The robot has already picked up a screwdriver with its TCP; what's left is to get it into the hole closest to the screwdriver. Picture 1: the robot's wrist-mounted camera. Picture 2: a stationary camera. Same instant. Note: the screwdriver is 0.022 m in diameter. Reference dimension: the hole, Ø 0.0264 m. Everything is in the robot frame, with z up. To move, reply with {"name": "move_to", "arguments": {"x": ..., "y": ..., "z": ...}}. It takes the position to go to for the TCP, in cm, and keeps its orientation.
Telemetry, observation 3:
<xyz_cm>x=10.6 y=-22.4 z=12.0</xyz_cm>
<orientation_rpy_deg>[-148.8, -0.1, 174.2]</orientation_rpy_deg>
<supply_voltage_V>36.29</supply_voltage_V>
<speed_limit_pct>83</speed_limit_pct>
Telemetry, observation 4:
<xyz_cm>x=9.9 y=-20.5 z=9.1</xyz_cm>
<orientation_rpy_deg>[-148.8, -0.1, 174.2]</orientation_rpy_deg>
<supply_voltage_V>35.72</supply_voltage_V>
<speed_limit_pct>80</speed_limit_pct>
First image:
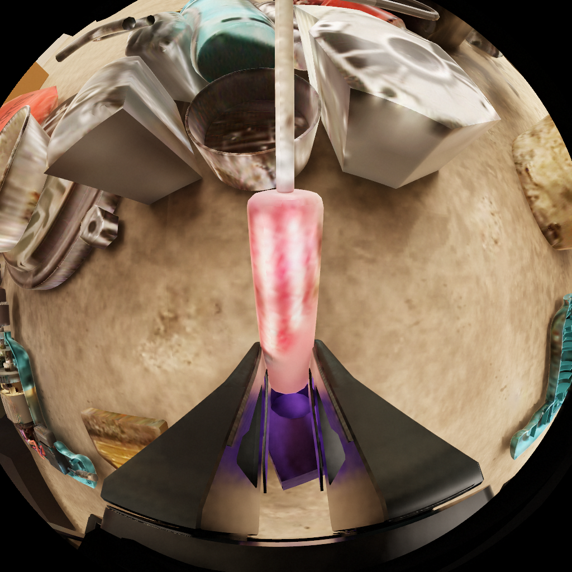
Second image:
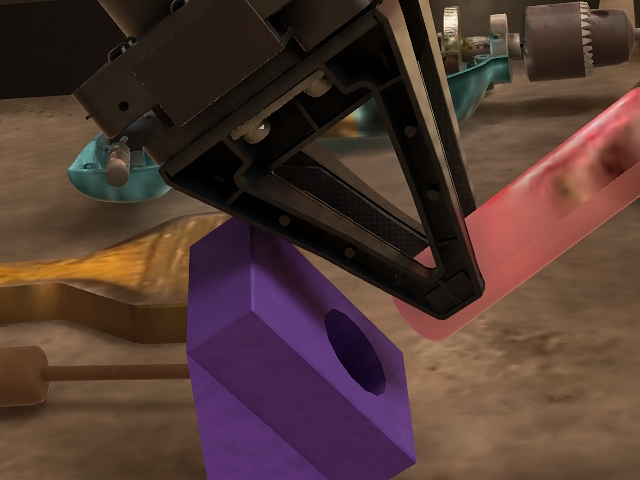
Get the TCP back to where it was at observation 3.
{"name": "move_to", "arguments": {"x": 10.6, "y": -22.4, "z": 12.0}}
